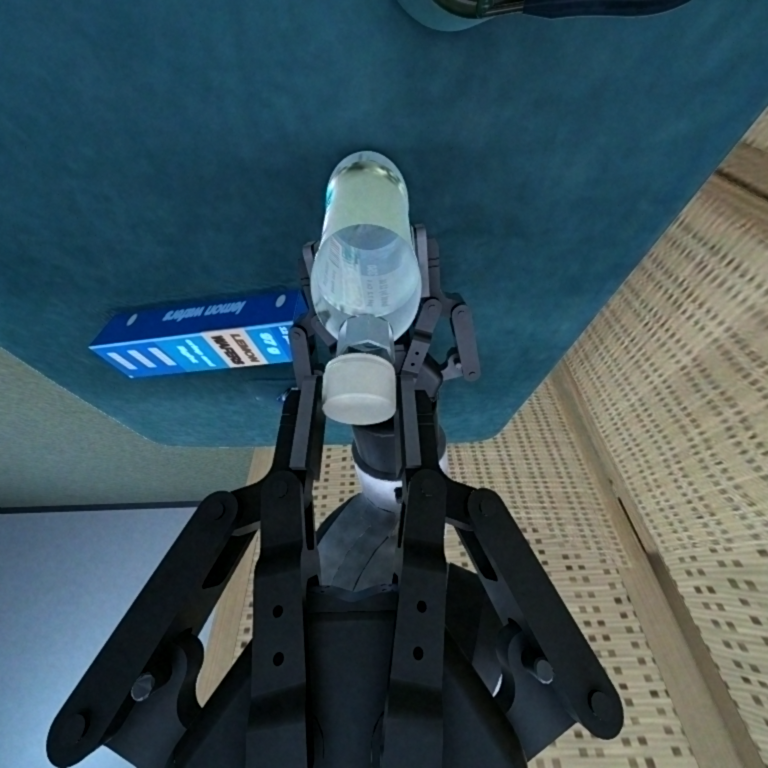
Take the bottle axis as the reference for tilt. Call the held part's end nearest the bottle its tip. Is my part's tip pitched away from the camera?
No.

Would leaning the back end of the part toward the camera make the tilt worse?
No

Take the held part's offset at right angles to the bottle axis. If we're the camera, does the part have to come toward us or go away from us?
toward us

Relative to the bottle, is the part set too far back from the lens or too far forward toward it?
Too far back from the lens, 4 mm.

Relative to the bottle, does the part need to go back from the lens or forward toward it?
Forward toward the lens, 4 mm.

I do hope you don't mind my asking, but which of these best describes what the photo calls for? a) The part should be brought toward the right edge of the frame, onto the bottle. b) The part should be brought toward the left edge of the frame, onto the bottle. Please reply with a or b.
a

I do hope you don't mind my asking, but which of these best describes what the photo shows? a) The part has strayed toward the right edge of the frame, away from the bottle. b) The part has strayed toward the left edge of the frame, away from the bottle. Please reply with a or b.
b

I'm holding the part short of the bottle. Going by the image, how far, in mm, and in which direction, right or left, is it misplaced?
2 mm, left
